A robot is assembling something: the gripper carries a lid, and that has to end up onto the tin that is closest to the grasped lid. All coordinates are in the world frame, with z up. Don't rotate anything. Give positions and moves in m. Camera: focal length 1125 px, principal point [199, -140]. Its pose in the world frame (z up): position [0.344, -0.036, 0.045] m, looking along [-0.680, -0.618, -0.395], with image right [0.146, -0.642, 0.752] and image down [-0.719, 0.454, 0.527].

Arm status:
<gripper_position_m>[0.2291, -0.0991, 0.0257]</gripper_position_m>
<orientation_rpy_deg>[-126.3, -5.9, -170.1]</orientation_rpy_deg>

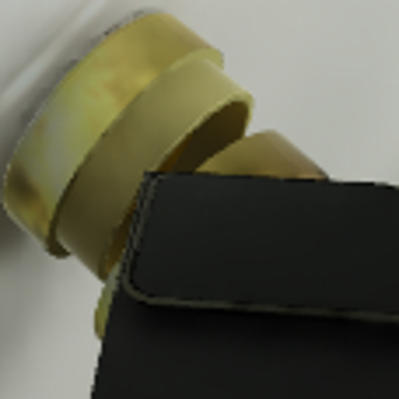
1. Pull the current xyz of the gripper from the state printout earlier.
[0.2291, -0.0991, 0.0257]

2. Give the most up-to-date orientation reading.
[-126.3, -5.9, -170.1]

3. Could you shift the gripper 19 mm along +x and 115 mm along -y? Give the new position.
[0.2481, -0.2141, 0.0257]
